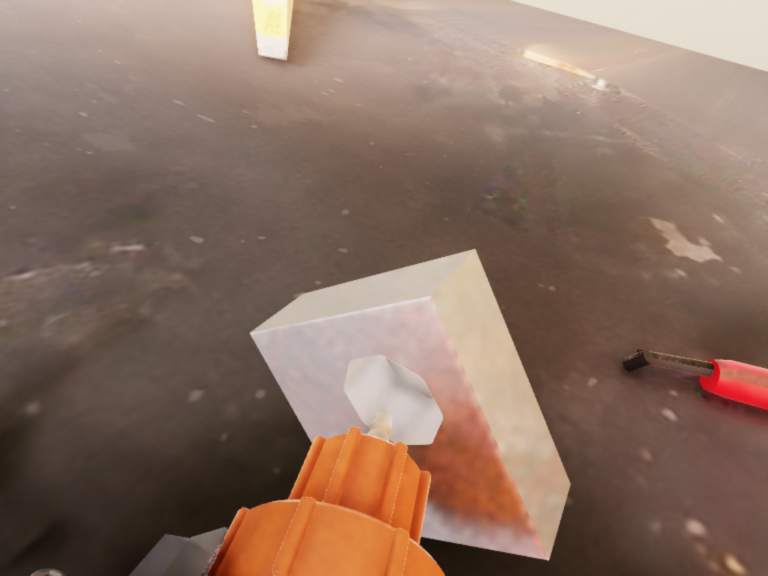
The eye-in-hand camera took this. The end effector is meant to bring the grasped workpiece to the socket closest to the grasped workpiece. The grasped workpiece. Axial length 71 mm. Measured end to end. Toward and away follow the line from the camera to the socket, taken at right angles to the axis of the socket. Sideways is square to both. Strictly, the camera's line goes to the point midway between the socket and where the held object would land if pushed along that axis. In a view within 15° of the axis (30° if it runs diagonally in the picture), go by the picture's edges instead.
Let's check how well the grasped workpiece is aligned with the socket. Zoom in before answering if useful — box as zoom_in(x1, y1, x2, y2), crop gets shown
zoom_in(100, 226, 450, 576)
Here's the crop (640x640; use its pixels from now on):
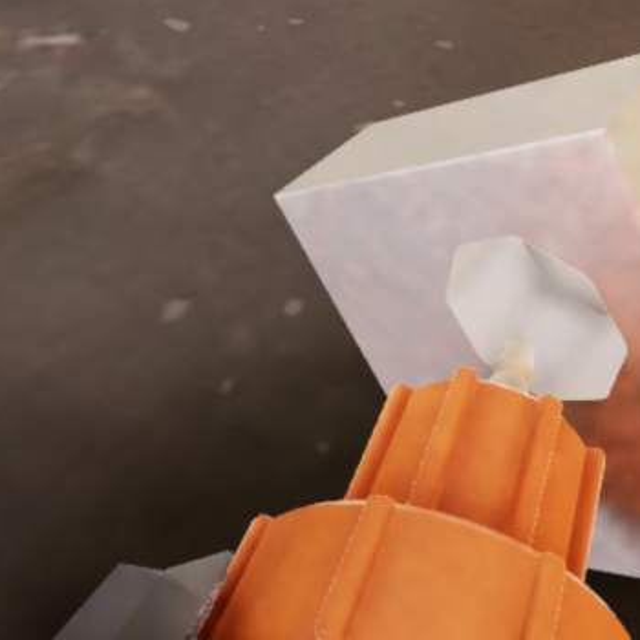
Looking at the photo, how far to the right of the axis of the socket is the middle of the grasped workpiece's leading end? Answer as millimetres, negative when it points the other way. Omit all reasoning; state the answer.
1.5
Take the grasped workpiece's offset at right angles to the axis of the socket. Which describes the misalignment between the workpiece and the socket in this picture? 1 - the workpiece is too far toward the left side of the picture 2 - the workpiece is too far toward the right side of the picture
2
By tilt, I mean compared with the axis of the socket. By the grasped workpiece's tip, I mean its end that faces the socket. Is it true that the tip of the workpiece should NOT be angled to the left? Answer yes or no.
yes
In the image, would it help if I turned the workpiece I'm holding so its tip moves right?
Yes
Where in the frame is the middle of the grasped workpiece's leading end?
[520, 348]
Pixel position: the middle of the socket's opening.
[531, 322]
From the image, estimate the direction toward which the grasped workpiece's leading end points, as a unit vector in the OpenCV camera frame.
[0.23, -0.56, 0.79]
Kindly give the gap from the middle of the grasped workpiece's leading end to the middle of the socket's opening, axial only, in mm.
7.5
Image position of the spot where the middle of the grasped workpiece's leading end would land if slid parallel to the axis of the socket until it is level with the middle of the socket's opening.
[538, 324]
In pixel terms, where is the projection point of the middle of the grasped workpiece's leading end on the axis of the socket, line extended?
[512, 345]
